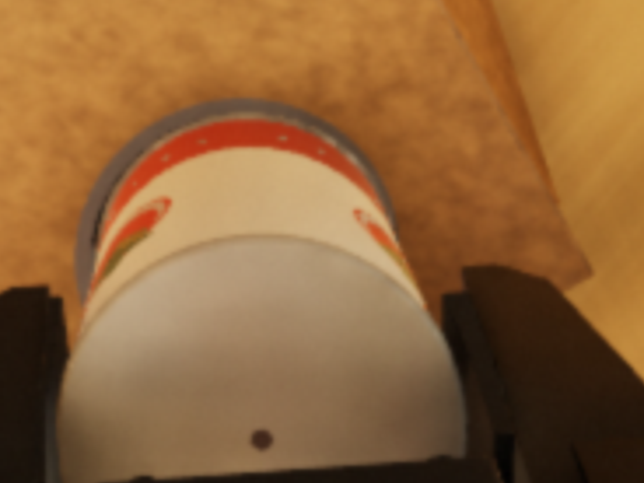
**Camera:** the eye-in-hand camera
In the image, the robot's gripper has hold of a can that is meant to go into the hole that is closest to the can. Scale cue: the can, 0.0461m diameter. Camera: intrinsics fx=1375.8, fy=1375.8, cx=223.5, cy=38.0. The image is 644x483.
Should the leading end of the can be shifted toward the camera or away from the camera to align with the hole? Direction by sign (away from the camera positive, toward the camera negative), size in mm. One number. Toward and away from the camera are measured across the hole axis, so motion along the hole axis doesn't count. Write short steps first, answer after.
Leading end at x=246, y=259, hole at x=238, y=257
Gap along the axis ≈ 9.9 mm
Pushed straight in, it lands at x=239, y=238
Its miss has a component of 17.7 px toward the camera
Scale that way ≈ 5.92 px/mm
Offset = 17.7 / 5.92 = 3.0 mm
Answer: 3.0
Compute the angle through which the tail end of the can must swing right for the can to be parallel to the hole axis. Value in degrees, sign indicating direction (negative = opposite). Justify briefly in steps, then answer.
Leading end at x=246, y=259
50 mm back along its center line: x=258, y=402
If it were straight, that would be at x=292, y=401
The difference has a component of 32.8 px left
At about 8.51 px/mm, that's 32.8 / 8.51 = 3.9 mm
Its tail end leans asin(3.9 / 50) = 4° that way, so its leading end points right
Answer: 4
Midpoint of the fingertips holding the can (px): x=255, y=358
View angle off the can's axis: 19°
